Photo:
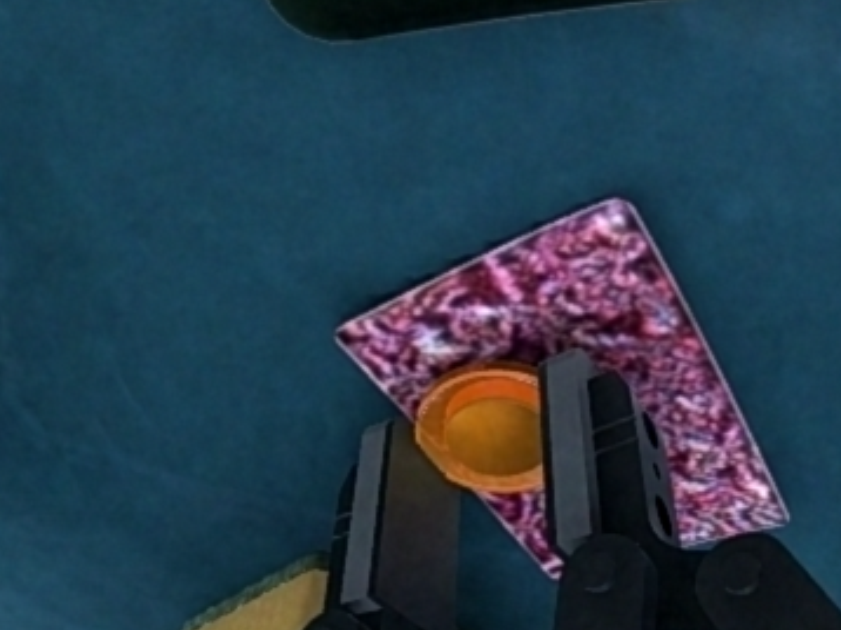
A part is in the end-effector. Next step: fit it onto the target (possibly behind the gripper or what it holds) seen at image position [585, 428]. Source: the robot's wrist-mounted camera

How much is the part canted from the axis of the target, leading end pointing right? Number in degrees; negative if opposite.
-0.8
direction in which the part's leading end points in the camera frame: [0.08, -0.58, 0.81]

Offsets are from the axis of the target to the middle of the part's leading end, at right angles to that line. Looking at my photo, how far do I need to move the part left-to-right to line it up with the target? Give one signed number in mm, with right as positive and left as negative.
+15.5 mm

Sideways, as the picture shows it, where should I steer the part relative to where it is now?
Further right
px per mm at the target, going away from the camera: 3.7
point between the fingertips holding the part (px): (495, 447)
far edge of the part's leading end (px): (501, 474)

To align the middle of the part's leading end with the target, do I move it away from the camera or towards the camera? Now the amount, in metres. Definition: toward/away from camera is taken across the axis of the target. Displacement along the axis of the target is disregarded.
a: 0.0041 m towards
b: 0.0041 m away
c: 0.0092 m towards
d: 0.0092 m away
d

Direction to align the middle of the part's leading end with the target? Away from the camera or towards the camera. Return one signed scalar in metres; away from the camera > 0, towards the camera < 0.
0.0092
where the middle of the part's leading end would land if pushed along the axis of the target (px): (503, 389)
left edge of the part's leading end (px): (418, 416)
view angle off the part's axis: 44.9°
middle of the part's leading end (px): (501, 419)
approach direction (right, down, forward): [0.09, -0.58, 0.81]
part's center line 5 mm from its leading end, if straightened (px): (499, 439)
